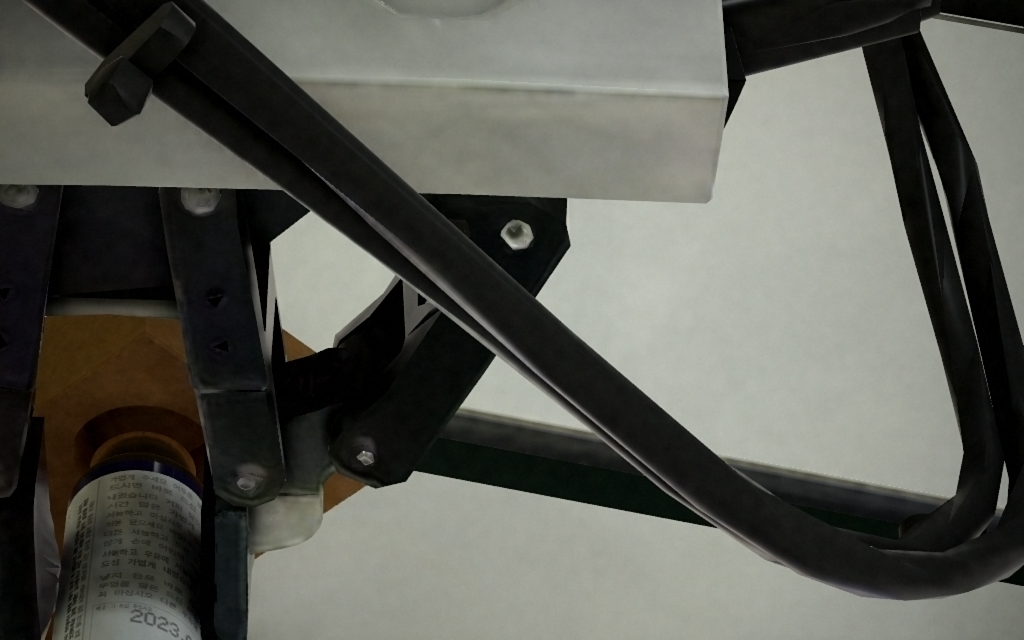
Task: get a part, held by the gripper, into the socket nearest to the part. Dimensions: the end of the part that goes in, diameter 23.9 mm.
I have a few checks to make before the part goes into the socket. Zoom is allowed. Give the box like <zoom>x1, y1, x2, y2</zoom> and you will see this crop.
<zoom>0, 200, 440, 640</zoom>
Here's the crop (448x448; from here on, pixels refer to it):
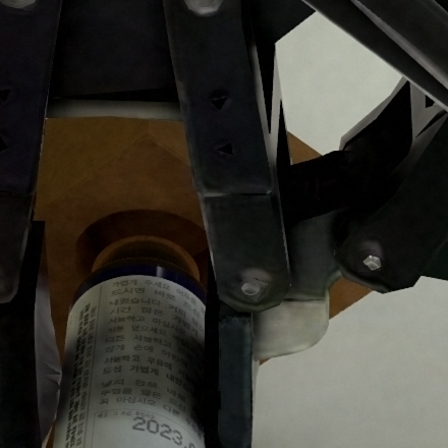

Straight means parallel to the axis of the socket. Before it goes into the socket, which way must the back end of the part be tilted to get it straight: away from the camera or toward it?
The back end must be tilted 8° away from the camera.

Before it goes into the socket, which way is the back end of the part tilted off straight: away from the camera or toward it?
The back end is tilted 8° toward the camera.

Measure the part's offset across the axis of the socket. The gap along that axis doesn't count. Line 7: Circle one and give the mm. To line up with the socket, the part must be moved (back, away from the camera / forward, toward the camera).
Back, away from the camera, 1 mm

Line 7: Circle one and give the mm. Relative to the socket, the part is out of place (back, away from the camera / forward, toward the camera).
Forward, toward the camera, 1 mm
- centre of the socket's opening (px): (147, 259)
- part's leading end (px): (145, 277)
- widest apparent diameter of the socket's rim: 146 px
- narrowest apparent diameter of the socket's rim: 98 px
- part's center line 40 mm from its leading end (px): (130, 438)
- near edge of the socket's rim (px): (151, 209)
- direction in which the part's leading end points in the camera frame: [-0.03, -0.60, 0.80]
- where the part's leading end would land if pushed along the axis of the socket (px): (147, 257)
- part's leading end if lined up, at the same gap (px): (145, 279)
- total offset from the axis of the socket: 1 mm
